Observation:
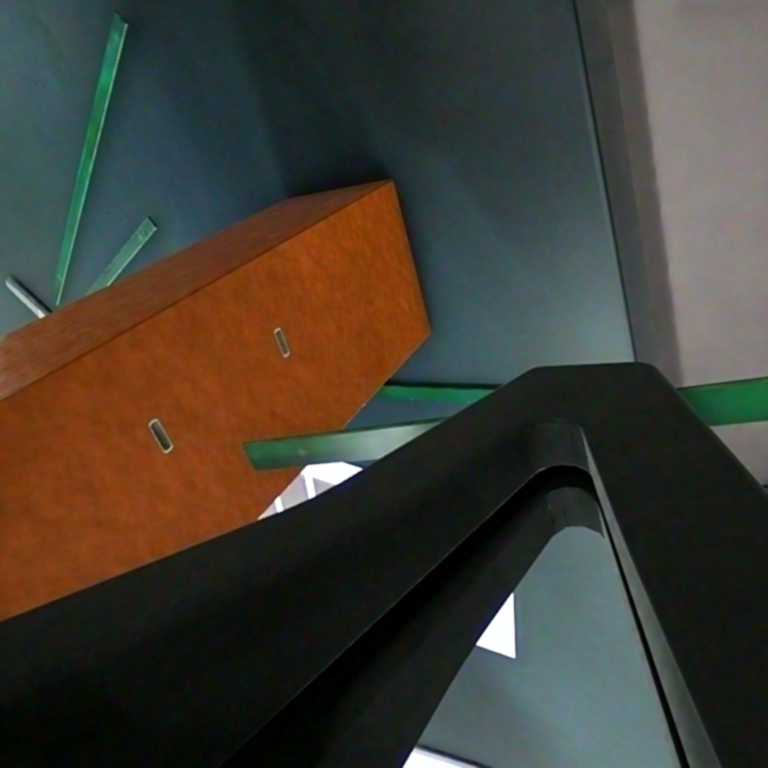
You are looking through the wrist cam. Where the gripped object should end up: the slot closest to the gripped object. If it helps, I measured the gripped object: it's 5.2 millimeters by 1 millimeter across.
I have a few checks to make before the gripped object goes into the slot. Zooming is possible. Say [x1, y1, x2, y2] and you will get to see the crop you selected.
[130, 280, 460, 610]
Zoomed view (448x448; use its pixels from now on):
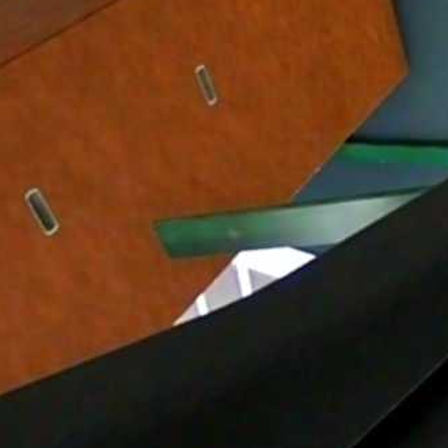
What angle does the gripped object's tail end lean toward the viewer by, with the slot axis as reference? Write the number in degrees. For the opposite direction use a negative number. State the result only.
-7
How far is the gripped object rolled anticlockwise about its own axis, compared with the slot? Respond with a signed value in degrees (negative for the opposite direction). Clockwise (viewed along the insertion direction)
0
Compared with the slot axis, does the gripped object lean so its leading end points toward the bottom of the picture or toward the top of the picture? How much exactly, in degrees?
down, 13 degrees
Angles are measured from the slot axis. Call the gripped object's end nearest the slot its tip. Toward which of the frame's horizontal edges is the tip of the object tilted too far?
Toward the bottom edge
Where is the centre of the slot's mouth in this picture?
(42, 211)
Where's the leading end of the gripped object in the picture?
(162, 239)
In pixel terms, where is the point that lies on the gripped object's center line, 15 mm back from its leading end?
(281, 226)
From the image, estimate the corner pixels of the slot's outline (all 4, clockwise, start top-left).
(26, 197), (36, 189), (57, 225), (47, 233)
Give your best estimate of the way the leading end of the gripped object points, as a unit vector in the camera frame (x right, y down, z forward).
[-0.90, 0.14, 0.40]
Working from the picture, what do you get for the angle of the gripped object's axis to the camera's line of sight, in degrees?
52 degrees
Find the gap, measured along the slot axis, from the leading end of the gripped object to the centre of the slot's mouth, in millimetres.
22.6 mm
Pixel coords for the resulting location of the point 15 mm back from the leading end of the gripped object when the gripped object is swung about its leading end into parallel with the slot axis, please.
(267, 259)
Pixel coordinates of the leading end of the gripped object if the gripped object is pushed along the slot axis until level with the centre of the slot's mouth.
(40, 217)
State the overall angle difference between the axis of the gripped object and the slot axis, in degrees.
15 degrees
